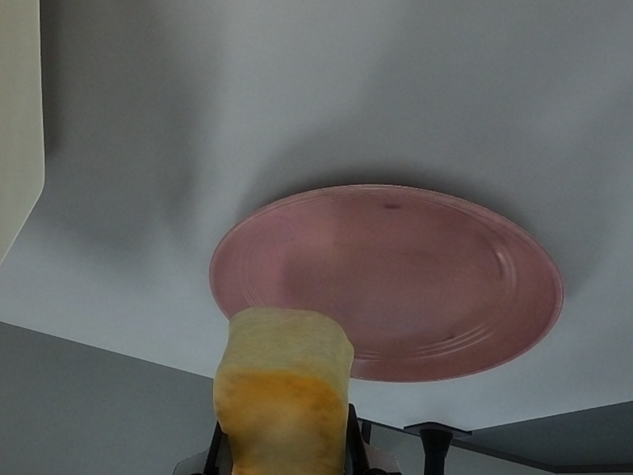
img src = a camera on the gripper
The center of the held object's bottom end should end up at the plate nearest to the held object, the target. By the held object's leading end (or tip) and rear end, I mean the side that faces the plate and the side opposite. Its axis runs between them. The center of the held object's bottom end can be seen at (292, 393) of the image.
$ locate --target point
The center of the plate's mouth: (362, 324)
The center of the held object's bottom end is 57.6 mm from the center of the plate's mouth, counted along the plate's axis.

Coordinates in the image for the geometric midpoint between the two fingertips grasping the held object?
(286, 413)
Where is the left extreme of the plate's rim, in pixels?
(217, 300)
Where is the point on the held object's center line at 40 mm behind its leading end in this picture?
(274, 456)
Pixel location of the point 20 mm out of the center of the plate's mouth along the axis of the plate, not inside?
(358, 352)
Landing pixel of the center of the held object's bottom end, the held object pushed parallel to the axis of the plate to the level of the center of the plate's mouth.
(312, 304)
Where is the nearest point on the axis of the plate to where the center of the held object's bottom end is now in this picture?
(350, 411)
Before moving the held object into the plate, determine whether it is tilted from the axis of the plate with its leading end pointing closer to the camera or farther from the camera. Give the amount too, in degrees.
Farther, 27°
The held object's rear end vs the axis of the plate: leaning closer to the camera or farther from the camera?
Closer
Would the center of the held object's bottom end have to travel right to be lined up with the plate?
Yes
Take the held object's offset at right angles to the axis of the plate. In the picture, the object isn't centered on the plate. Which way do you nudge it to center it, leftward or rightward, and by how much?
Rightward, 33.0 mm
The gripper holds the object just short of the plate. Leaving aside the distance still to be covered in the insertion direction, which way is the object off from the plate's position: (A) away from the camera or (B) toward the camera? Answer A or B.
B
